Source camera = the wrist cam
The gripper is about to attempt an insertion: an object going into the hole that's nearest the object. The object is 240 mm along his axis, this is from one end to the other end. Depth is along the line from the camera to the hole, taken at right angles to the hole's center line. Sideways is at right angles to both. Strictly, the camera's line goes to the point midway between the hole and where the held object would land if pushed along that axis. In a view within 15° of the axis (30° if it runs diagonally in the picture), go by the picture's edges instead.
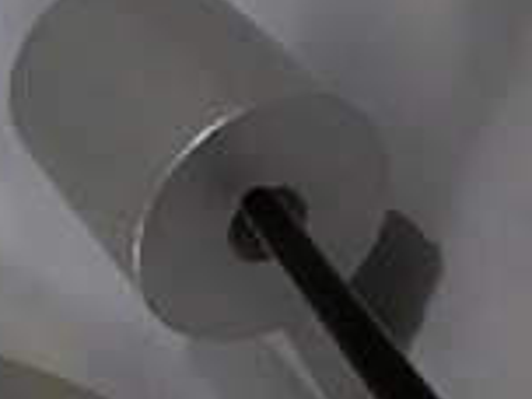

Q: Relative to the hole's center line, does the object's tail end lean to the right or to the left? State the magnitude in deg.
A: left, 5°

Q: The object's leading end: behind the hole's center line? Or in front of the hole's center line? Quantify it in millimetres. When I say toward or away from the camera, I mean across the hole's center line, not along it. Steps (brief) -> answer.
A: Leading end at (255, 200), hole at (268, 224)
Gap along the axis ≈ 2.7 mm
Pushed straight in, it lands at (244, 188)
Its miss has a component of 42.4 px toward the viewer
Scale that way ≈ 5.97 px/mm
Offset = 42.4 / 5.97 = 7.1 mm
Final answer: in front, 7.1 mm

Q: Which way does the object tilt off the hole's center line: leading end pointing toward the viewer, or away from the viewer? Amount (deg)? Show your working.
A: If it were straight, the object would be seen about 45° from end-on
It's seen about 38° from end-on
Its tail end leans 45 - 38 = 7° toward the viewer, so its leading end points away from the viewer
Final answer: away, 7°

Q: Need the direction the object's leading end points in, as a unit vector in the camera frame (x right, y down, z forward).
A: [-0.19, -0.43, 0.88]
